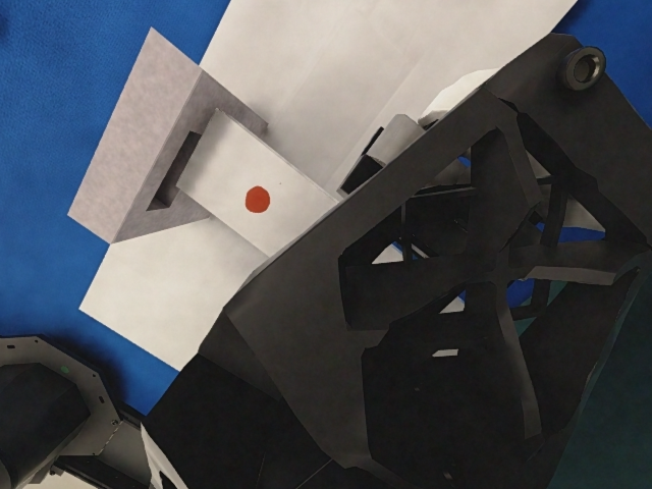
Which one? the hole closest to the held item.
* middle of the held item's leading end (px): (203, 150)
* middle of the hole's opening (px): (178, 173)
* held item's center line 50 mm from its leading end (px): (266, 199)
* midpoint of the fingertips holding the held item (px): (341, 253)
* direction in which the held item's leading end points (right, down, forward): [-0.79, -0.61, -0.06]
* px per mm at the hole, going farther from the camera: 0.9
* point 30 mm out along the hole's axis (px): (217, 203)
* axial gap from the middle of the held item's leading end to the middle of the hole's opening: 4.0 mm
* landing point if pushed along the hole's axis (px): (198, 146)
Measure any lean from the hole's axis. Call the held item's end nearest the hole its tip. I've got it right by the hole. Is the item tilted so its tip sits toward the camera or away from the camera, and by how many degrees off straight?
Tip away from the camera, 4°
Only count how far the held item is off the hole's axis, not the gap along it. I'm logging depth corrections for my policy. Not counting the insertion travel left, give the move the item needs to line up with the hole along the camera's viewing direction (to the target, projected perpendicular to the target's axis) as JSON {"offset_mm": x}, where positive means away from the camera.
{"offset_mm": 3.1}
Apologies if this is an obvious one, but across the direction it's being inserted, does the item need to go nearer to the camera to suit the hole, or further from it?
further
